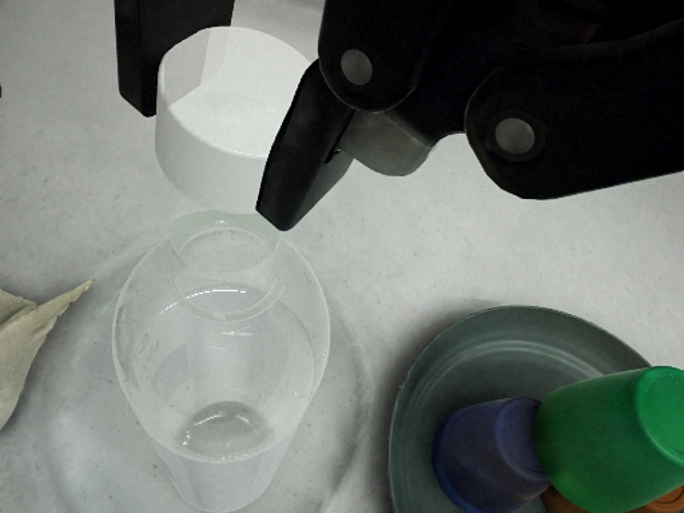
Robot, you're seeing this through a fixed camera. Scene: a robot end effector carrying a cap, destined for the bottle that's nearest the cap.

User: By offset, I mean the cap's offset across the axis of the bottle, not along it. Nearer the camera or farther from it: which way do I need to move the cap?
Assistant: Nearer the camera.

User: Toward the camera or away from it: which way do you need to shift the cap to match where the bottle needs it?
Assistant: Toward

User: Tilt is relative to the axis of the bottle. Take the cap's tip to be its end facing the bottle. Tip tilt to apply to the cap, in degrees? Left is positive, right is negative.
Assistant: -7°

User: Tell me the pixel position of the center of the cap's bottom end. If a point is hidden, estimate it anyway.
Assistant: [233, 149]

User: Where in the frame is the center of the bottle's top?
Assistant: [226, 261]

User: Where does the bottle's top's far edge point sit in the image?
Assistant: [227, 208]

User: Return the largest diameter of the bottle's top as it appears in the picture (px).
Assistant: 130 px

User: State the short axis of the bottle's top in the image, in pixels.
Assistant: 109 px

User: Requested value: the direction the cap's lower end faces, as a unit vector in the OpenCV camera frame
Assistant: [-0.31, 0.45, 0.84]

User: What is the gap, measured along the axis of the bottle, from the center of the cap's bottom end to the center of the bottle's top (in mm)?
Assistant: 42.1 mm

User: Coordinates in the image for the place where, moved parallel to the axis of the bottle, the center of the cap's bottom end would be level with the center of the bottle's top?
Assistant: [230, 255]

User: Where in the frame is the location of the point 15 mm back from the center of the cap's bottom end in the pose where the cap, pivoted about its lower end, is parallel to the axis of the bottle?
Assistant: [235, 93]
